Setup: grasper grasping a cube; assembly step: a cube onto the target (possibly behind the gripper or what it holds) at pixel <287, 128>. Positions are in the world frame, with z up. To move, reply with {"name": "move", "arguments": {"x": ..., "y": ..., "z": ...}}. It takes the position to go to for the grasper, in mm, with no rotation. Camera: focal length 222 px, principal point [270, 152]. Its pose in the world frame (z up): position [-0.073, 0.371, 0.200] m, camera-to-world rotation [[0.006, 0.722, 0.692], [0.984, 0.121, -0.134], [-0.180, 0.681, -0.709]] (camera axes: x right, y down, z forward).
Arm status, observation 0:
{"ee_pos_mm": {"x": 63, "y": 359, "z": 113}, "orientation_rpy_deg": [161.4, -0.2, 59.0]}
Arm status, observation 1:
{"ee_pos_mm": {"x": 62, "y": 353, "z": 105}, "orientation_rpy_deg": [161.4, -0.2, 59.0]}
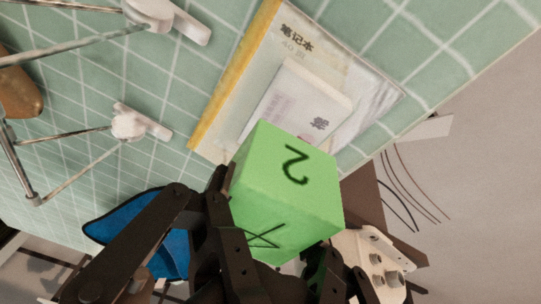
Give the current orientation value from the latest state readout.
[161.4, -0.2, 59.0]
